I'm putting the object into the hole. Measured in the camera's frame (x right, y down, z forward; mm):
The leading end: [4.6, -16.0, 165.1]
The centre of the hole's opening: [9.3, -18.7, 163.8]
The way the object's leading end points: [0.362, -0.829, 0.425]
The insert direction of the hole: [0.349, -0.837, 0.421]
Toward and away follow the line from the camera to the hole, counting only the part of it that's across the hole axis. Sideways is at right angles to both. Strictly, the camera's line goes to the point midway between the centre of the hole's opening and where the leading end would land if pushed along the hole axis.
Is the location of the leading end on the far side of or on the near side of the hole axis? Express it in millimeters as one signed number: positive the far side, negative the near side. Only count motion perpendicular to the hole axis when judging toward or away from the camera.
+3.0
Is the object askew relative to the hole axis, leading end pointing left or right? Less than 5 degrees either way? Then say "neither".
neither
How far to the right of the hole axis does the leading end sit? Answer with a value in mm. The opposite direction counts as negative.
-3.3
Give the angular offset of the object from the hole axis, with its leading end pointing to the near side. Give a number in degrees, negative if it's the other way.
0
